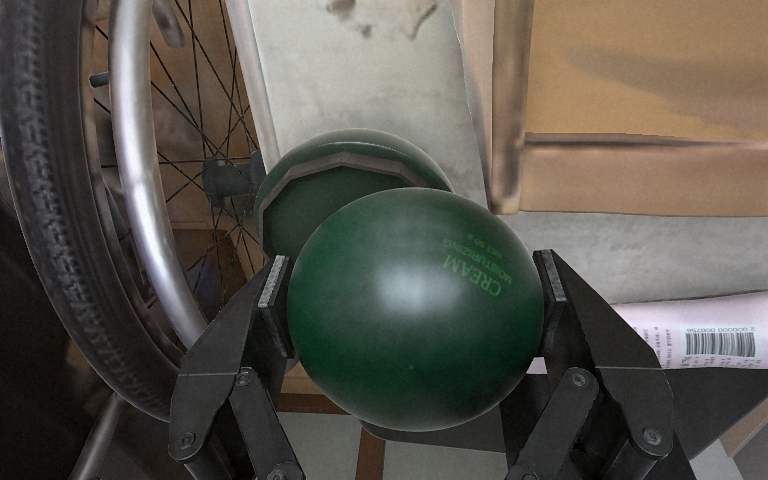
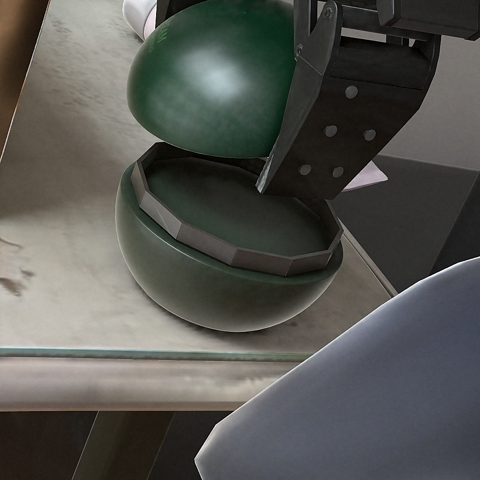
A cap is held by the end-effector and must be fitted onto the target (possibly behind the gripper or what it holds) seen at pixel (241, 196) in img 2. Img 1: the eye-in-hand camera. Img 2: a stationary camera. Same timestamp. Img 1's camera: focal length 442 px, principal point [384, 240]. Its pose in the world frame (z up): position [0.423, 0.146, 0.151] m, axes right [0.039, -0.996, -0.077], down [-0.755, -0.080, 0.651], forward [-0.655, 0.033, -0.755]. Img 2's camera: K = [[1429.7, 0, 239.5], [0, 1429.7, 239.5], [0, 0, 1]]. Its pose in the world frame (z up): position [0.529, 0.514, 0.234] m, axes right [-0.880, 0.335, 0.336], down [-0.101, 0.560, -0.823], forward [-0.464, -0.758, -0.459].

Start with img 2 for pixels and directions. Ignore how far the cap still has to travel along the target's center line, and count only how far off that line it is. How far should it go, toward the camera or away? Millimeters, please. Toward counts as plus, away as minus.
+17.8 mm

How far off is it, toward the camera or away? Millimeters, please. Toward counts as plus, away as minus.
-17.8 mm

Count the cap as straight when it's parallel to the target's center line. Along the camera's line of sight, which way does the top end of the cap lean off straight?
Toward the camera

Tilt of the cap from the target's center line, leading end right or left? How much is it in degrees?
Right, 17.7°

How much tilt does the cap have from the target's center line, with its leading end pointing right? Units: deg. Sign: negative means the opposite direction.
17.7
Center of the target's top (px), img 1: [355, 248]
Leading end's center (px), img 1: [412, 309]
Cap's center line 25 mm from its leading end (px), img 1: [411, 356]
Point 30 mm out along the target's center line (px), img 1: [342, 315]
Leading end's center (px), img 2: [244, 93]
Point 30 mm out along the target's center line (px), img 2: [273, 114]
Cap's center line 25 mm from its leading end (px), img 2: [244, 25]
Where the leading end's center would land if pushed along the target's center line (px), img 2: [218, 161]
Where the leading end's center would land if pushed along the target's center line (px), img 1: [414, 252]
